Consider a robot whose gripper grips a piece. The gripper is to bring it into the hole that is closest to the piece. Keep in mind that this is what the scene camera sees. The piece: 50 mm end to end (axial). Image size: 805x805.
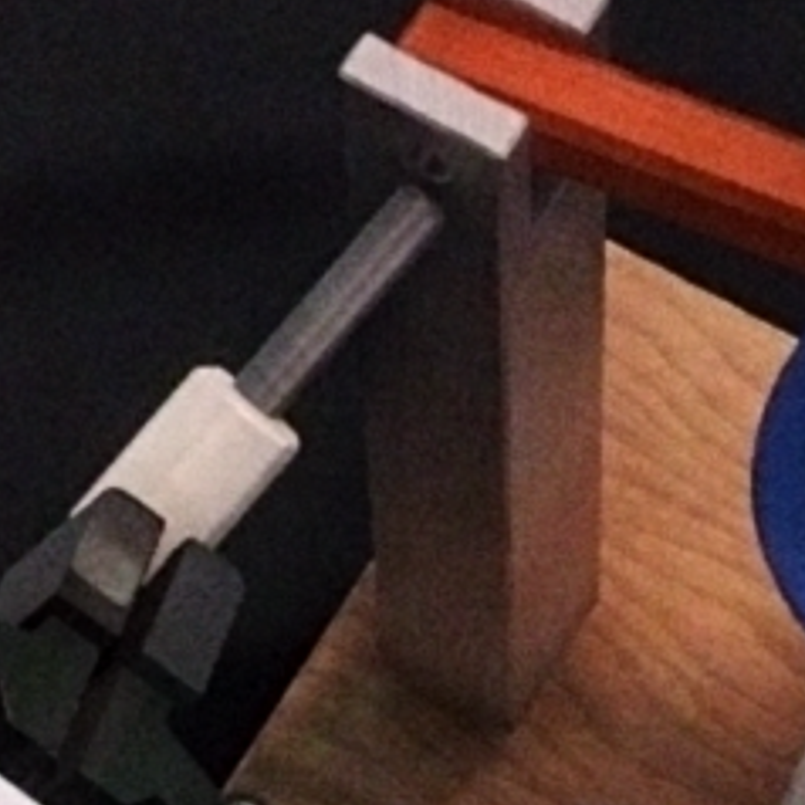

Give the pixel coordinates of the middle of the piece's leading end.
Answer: [428, 200]

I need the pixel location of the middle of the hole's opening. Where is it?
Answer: [421, 158]

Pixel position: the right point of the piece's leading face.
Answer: [449, 219]

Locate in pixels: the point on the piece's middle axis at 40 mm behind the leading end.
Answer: [178, 488]

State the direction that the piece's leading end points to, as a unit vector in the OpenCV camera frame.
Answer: [0.66, -0.75, -0.07]

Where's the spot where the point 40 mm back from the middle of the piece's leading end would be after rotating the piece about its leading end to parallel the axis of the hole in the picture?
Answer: [223, 504]

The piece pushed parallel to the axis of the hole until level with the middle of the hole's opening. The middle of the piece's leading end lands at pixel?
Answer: [443, 177]

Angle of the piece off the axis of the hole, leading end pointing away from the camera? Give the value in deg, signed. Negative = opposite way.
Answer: -26.0

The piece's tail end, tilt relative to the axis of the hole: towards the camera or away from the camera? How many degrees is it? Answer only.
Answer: away, 26.0°

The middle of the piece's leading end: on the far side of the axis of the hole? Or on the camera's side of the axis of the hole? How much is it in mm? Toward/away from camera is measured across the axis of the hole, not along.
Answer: far side, 0.9 mm

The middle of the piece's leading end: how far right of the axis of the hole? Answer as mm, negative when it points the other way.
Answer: 3.0

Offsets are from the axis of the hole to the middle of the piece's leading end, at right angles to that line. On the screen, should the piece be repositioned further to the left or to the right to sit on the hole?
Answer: It should be repositioned further to the left.

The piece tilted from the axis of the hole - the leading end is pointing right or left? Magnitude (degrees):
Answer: right, 6.9°
